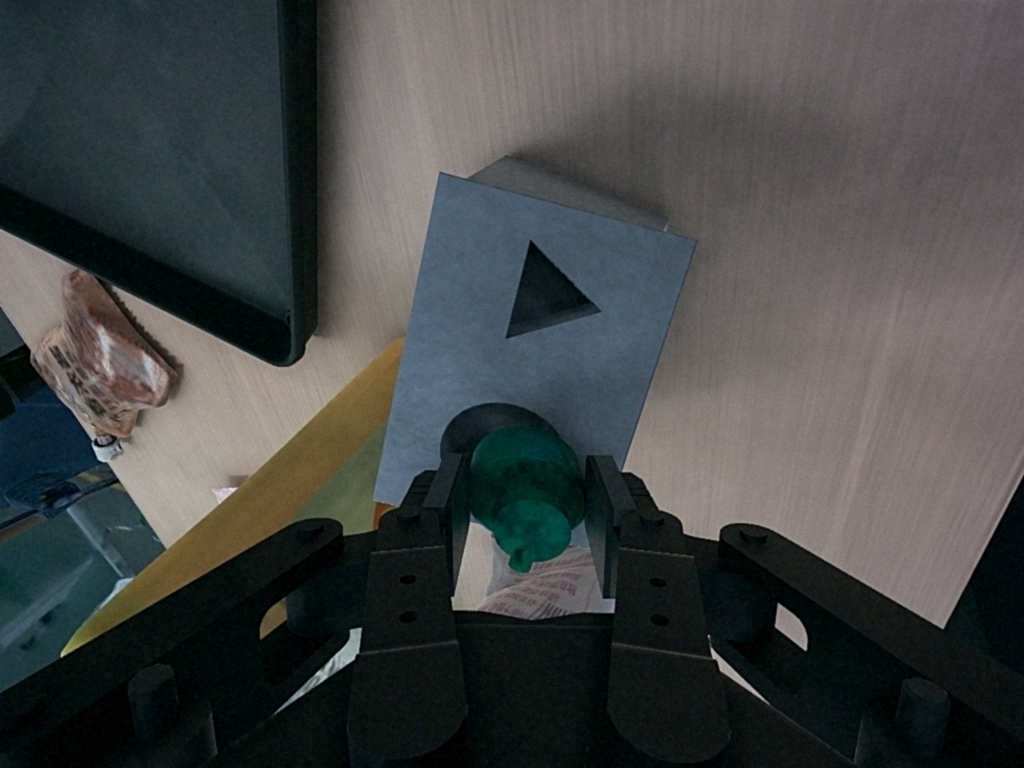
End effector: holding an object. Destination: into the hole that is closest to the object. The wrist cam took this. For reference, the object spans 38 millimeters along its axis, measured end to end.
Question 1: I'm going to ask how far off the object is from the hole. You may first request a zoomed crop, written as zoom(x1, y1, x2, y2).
zoom(330, 300, 640, 610)
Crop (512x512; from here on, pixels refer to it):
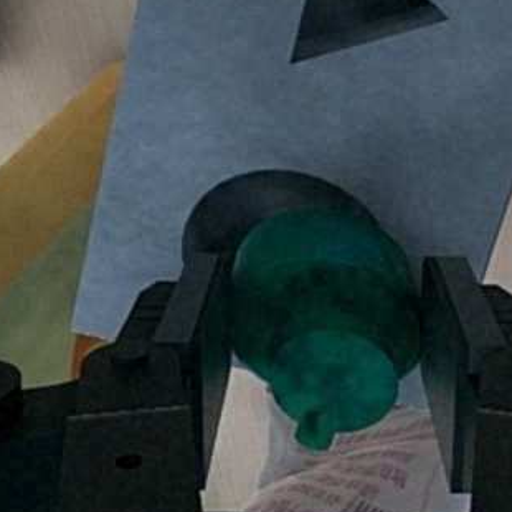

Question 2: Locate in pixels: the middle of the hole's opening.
(287, 256)

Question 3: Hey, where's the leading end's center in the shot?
(325, 281)

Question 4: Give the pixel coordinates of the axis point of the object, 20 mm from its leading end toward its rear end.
(329, 331)

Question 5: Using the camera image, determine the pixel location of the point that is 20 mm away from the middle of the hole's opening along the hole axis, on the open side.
(285, 302)

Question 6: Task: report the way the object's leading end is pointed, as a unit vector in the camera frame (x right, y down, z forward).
[-0.01, -0.28, 0.96]

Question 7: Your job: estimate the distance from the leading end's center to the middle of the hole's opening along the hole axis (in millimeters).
0.3

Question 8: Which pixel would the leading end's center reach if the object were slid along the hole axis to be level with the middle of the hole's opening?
(325, 280)

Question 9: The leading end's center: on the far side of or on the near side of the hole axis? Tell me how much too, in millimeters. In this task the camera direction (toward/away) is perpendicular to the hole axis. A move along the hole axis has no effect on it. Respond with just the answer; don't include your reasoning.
5.0 mm to the far side

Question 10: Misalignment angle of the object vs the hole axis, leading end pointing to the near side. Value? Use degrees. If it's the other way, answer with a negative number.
1

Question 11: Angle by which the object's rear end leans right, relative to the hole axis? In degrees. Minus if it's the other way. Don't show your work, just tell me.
0

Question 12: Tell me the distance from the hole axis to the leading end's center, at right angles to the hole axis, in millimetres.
8.7
